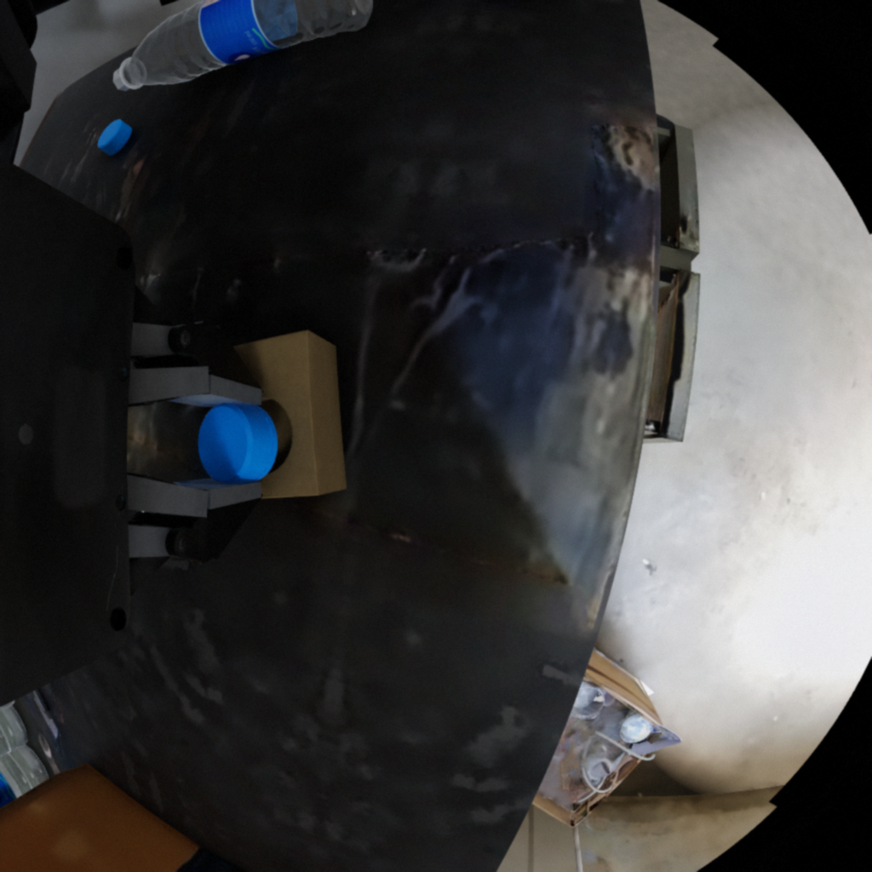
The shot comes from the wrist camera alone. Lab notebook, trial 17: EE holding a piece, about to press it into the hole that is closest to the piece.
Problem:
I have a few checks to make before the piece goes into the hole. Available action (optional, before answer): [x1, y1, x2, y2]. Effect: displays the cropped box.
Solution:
[150, 340, 340, 530]
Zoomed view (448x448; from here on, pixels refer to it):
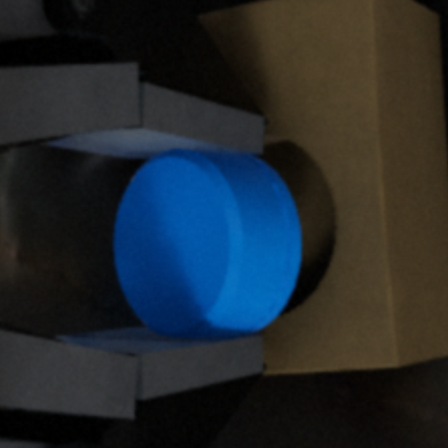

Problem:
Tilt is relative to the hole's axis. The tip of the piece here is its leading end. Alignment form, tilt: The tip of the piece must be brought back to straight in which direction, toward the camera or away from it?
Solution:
The tip must be brought back 8.5° away from the camera.

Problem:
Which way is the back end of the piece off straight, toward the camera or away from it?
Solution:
Away from the camera, by 8.5°.

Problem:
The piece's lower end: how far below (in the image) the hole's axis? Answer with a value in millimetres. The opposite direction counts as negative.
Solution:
3

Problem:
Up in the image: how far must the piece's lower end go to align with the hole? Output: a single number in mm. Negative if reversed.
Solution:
3

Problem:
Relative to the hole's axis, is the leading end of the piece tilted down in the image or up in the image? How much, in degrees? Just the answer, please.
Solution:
Up, 1.6°
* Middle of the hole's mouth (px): (257, 226)
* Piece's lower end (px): (234, 243)
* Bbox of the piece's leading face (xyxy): [174, 153, 302, 334]
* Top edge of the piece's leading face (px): (237, 152)
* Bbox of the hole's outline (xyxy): [185, 134, 336, 318]
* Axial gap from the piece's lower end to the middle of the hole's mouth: 7 mm
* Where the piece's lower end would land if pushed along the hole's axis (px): (257, 244)
